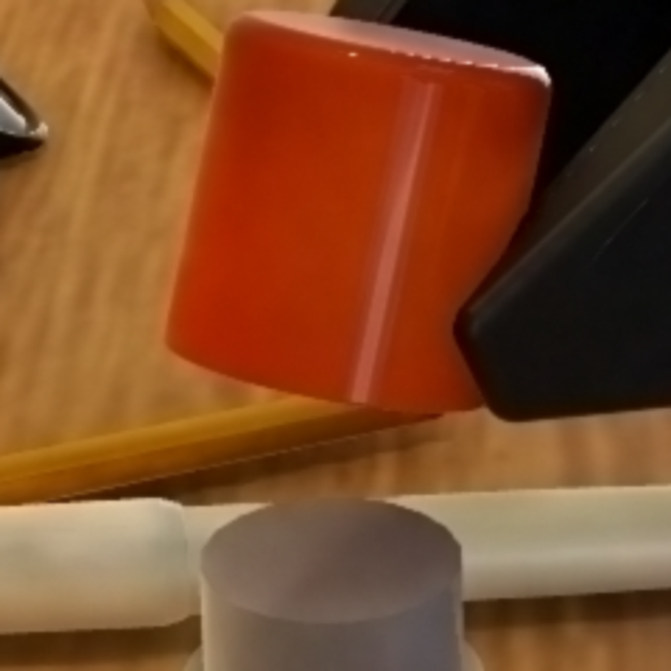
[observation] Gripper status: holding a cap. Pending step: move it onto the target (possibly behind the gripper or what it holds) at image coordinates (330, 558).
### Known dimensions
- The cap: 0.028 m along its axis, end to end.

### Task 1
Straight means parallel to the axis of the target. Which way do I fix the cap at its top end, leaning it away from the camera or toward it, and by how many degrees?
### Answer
Toward the camera, 16°

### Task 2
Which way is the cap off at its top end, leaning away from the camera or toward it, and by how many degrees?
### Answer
Away from the camera, 16°

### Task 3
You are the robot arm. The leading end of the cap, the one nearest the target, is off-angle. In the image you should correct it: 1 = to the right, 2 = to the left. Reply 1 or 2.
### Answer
1
